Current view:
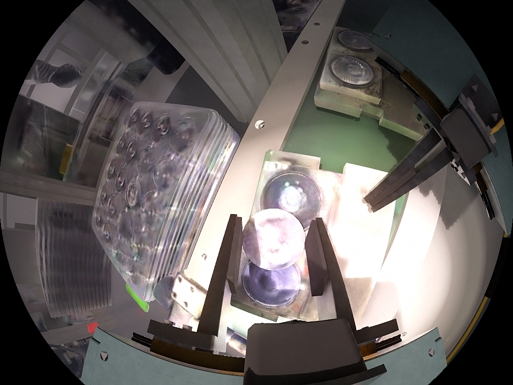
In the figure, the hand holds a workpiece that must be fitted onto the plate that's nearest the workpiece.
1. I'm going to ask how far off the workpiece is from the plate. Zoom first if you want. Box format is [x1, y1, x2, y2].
[140, 75, 450, 385]
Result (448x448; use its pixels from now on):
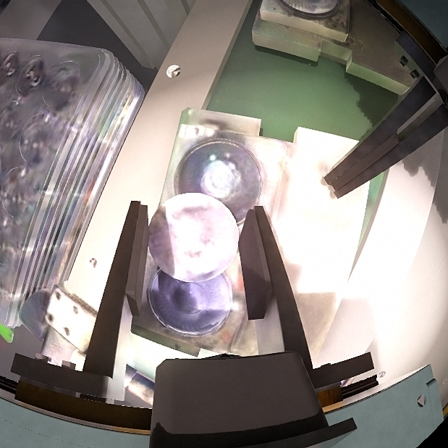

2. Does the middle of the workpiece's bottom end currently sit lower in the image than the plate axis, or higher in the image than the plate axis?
higher

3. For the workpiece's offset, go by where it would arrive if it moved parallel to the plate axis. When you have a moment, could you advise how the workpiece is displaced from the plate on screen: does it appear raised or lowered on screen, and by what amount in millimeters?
Raised, 5.8 mm

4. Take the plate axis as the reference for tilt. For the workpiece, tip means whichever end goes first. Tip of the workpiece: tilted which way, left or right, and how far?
16° to the left

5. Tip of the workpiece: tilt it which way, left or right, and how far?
16° to the right

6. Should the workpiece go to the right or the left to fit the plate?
It should go to the right.

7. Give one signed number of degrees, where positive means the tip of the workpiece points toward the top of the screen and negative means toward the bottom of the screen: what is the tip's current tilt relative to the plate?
-17

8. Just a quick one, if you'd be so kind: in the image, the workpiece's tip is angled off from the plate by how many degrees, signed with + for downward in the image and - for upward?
+17°
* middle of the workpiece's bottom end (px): (193, 236)
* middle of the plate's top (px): (205, 244)
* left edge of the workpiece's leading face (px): (147, 232)
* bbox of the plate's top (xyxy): [129, 122, 287, 356]
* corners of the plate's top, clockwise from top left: (178, 122), (287, 142), (227, 356), (129, 322)
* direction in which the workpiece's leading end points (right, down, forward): [0.01, 0.44, 0.90]
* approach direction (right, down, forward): [0.30, 0.15, 0.94]
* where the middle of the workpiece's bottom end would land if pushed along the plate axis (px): (199, 233)
